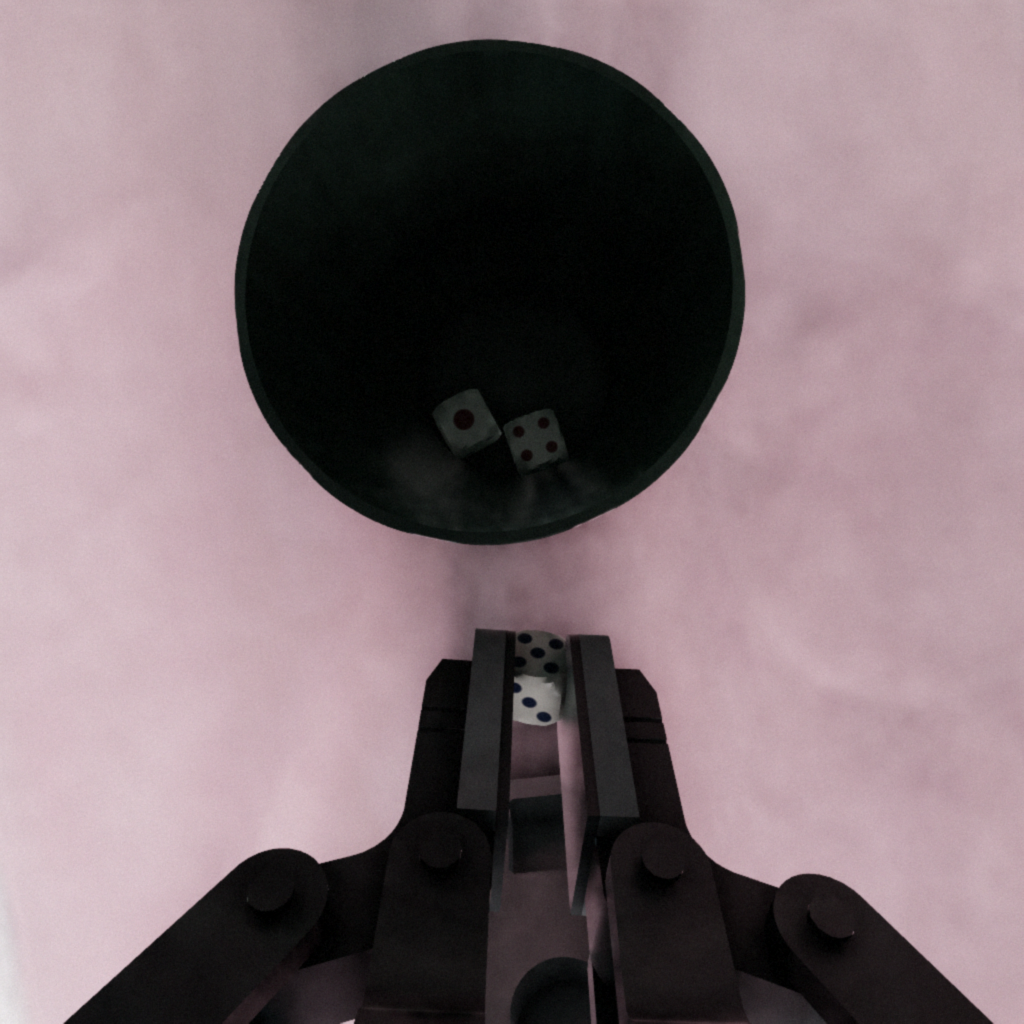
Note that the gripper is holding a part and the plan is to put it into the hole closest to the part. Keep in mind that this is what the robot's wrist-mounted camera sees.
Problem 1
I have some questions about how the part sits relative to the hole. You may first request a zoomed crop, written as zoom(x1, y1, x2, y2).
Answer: zoom(340, 560, 720, 940)
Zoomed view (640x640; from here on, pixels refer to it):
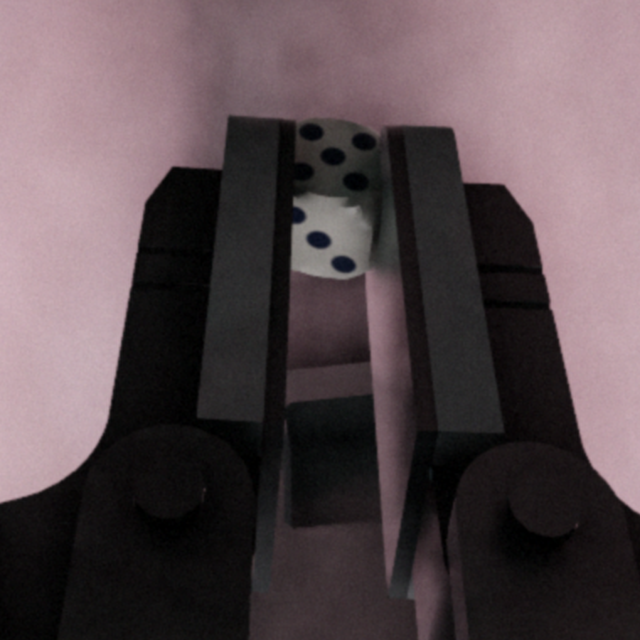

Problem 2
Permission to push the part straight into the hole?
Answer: Not yet. Swing the part's back end 11° left and 5° to the far side, pivoting on its leading end. Twist it 12° counterclockwise, as seen from its back end. Then slide it straight in.

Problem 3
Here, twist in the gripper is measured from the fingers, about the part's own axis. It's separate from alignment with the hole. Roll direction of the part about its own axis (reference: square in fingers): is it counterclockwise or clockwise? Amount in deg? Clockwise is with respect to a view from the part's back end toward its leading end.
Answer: Clockwise, 10°

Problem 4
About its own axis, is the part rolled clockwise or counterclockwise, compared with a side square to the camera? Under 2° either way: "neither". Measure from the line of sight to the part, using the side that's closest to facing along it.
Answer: Clockwise
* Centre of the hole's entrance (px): (355, 456)
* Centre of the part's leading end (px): (324, 236)
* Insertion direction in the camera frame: [0.14, 0.85, 0.50]
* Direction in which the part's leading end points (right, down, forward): [-0.06, 0.82, 0.57]
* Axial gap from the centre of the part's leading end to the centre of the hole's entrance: 0.0331 m
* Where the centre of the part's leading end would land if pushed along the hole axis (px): (358, 442)
